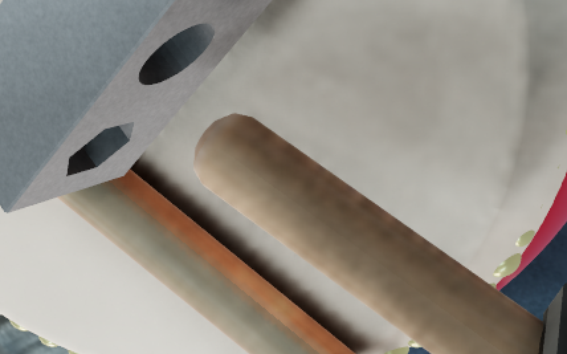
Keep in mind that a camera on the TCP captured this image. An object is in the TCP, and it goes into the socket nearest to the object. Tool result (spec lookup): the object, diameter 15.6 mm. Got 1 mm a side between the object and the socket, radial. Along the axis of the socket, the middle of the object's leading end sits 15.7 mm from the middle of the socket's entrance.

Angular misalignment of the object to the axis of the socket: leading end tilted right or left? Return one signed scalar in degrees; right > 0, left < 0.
-16
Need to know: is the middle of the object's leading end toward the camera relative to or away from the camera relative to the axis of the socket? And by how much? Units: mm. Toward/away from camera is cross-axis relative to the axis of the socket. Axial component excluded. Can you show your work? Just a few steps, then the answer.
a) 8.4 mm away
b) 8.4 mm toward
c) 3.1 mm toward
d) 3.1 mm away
Leading end at (208, 136), socket at (177, 54)
Gap along the axis ≈ 15.7 mm
Pushed straight in, it lands at (160, 74)
Its miss has a component of 5.8 px away from the camera
Scale that way ≈ 1.85 px/mm
Offset = 5.8 / 1.85 = 3.1 mm
=> d
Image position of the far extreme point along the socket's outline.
(186, 67)
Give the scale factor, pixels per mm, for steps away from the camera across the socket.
1.9
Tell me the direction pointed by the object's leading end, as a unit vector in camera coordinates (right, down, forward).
[-0.81, -0.53, 0.23]
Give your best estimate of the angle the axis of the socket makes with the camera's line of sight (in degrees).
69
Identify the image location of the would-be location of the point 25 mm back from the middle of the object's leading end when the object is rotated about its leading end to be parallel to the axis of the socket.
(288, 241)
